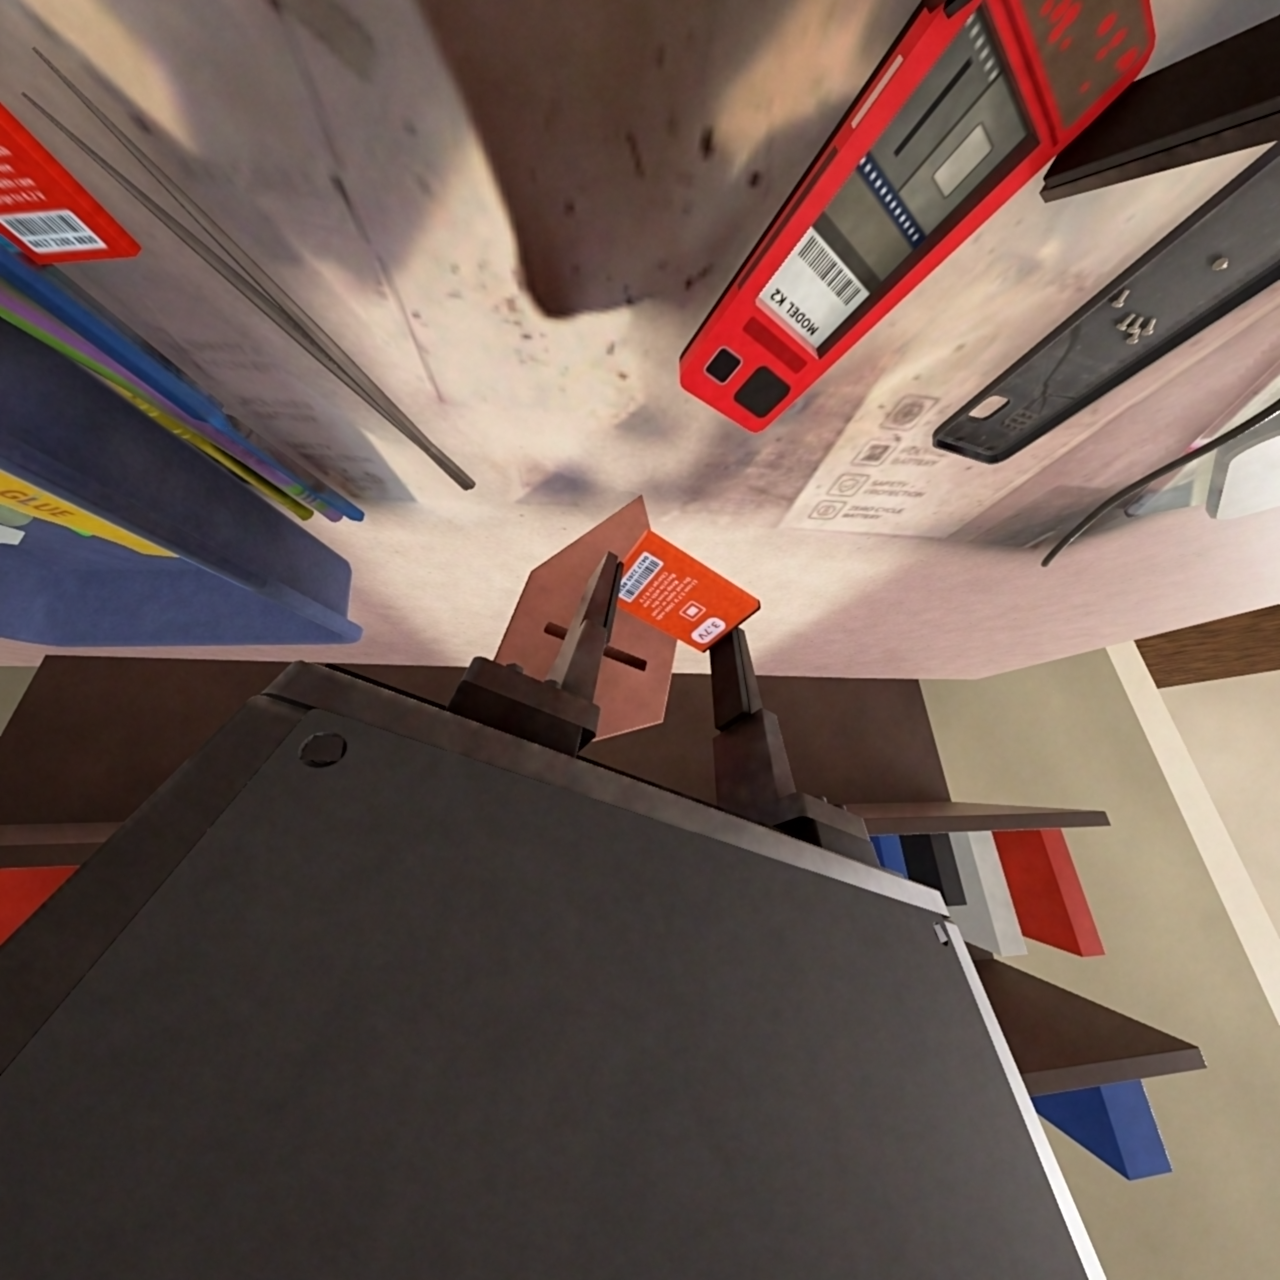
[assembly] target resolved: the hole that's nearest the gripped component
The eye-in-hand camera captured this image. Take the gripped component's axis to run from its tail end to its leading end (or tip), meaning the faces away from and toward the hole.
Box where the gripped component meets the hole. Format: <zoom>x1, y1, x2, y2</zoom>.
<zoom>430, 460, 740, 770</zoom>
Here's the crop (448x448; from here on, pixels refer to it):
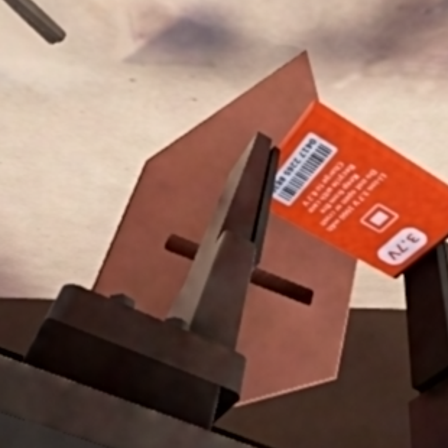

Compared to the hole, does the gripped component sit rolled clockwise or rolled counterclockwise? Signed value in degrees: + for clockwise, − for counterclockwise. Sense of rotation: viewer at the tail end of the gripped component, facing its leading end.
4

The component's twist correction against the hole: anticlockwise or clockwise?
The twist correction is anticlockwise.

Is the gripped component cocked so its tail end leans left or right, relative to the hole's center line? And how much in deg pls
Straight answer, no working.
Right, 7°

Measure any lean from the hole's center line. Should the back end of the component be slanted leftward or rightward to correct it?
It should be slanted leftward.

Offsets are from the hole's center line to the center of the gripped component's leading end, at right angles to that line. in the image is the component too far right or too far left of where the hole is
too far right

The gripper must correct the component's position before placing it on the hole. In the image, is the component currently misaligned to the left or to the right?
To the right

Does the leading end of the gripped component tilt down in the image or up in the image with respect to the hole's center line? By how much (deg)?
Down, 15°

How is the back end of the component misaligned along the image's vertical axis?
Tilted up

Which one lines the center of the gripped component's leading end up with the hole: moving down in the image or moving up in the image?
Down

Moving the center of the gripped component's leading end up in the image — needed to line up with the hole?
No
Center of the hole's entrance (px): (242, 270)
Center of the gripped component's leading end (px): (325, 235)
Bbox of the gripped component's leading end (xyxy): [244, 185, 396, 281]
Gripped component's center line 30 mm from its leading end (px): (391, 169)
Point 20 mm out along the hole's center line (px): (266, 251)
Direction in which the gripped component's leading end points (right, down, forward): [-0.53, 0.52, 0.67]
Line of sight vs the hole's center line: 27°
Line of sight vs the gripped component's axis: 52°
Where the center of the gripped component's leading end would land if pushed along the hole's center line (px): (277, 270)
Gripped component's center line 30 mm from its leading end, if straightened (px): (384, 191)
